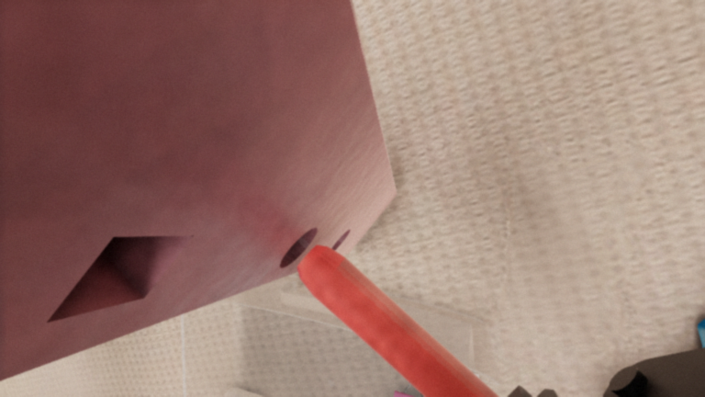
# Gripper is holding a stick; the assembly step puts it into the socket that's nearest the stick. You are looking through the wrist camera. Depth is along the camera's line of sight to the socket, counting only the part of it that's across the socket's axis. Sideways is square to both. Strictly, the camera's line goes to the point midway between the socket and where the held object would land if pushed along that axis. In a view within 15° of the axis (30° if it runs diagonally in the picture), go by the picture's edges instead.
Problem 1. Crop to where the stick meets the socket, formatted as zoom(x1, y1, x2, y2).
zoom(220, 150, 440, 370)
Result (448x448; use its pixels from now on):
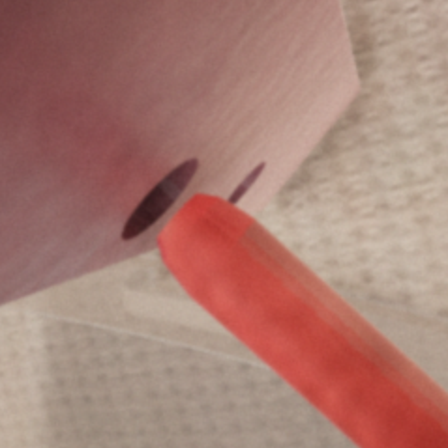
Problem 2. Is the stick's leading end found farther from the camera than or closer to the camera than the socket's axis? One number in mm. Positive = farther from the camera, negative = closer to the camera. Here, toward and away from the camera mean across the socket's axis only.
3.5
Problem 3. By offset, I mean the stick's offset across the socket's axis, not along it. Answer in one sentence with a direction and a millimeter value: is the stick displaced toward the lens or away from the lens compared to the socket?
It is displaced 3.5 mm away from the lens.
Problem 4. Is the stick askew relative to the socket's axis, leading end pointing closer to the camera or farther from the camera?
closer
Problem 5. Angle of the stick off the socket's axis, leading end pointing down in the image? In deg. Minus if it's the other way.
-1
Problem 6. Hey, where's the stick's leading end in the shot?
[177, 215]
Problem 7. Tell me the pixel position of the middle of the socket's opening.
[161, 199]
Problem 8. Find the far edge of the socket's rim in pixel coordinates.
[170, 207]
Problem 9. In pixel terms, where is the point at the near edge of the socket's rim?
[151, 189]
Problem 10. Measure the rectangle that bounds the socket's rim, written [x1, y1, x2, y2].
[121, 158, 198, 240]
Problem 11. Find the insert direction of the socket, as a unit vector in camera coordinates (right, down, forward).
[-0.76, -0.62, 0.21]
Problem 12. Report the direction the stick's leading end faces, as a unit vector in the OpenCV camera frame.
[-0.74, -0.66, 0.10]
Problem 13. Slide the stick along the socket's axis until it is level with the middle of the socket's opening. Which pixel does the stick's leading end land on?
[164, 203]
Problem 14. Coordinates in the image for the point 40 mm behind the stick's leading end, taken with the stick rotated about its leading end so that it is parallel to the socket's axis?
[388, 407]
